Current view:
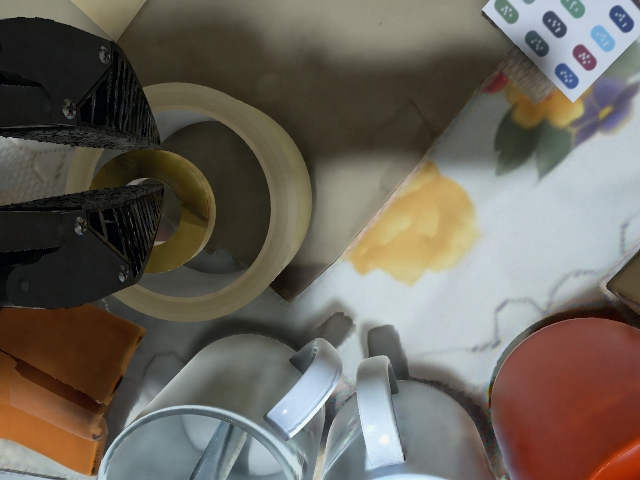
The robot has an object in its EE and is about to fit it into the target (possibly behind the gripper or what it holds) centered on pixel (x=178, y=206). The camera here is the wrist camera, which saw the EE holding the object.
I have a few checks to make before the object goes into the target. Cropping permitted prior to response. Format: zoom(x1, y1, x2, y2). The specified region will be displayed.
zoom(0, 40, 370, 410)
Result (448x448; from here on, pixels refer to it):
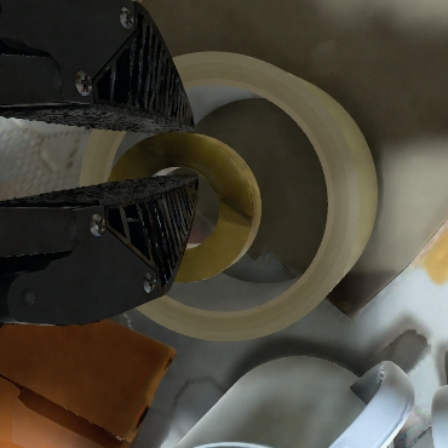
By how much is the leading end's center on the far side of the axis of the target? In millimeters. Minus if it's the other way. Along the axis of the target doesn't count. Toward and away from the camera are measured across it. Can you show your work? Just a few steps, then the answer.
Leading end at (191, 205), target at (216, 201)
Gap along the axis ≈ 4.1 mm
Pushed straight in, it lands at (196, 204)
Its miss has a component of 20.0 px away from the camera
Scale that way ≈ 2.85 px/mm
Offset = 20.0 / 2.85 = 7.0 mm
So: 7.0
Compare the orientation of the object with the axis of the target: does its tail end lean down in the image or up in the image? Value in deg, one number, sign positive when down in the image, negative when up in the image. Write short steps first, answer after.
Leading end at (191, 205)
10 mm back along its center line: (179, 208)
If it were straight, that would be at (177, 208)
The difference has a component of 0.6 px down in the image
At about 3.22 px/mm, that's 0.6 / 3.22 = 0.2 mm
Its tail end leans asin(0.2 / 10) = 1° that way, so its leading end points up in the image
So: 1
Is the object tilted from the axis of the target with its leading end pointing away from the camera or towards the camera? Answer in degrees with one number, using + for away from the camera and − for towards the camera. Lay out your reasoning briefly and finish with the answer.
If it were straight, the object would be seen about 24° from end-on
It's seen about 21° from end-on
Its tail end leans 24 - 21 = 3° towards the camera, so its leading end points away from the camera
So: 3
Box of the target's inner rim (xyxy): [108, 84, 327, 311]
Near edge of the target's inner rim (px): (326, 179)
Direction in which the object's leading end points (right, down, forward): [0.05, -0.15, 0.99]
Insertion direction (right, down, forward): [0.11, -0.14, 0.98]
